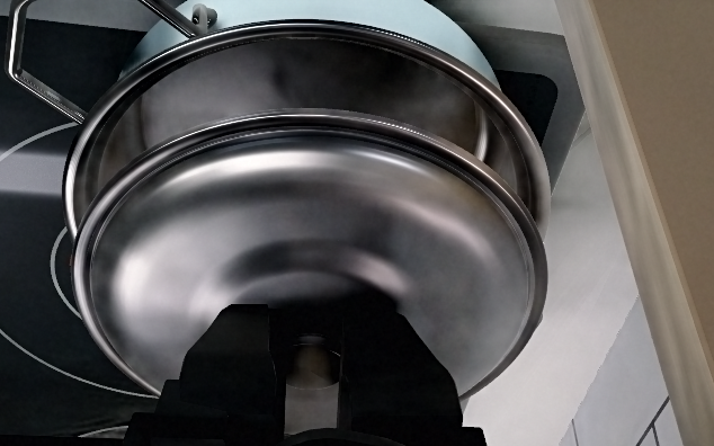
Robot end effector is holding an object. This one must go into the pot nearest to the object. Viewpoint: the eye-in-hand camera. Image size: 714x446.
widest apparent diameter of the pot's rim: 453 px
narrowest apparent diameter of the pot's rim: 325 px
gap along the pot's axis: 19.2 mm
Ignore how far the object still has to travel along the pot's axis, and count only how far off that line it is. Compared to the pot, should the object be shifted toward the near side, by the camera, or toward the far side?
Toward the far side, 0.9 mm.
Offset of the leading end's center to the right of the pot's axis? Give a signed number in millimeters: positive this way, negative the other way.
0.7
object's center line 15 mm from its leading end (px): (310, 356)
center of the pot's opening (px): (309, 229)
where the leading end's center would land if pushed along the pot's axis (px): (313, 226)
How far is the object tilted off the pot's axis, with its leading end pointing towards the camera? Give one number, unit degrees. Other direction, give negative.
-1
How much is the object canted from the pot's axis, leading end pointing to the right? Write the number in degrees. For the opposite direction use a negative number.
1
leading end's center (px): (312, 296)
